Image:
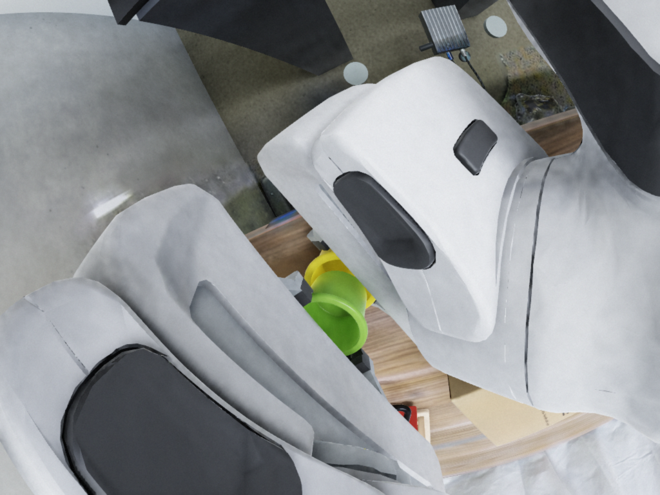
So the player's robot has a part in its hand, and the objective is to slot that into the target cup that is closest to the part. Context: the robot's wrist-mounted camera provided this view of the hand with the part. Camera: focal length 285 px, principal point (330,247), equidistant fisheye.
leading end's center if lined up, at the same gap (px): (340,290)
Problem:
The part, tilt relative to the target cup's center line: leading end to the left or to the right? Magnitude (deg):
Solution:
right, 6.5°
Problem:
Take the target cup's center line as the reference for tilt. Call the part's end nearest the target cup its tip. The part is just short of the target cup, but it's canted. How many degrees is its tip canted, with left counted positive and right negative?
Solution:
-6.5°
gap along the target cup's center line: 4.4 mm
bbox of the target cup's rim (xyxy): [310, 259, 373, 309]
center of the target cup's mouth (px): (341,286)
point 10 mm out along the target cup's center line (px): (340,295)
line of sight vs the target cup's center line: 37.6°
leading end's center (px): (339,294)
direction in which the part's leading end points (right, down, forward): [0.25, -0.44, 0.87]
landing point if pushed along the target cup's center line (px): (339,290)
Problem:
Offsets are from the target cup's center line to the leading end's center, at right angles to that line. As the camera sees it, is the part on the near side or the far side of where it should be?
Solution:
the far side
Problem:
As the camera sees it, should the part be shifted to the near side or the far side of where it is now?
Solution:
the near side
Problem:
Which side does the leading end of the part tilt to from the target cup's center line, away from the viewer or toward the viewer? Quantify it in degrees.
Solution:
away, 1.9°
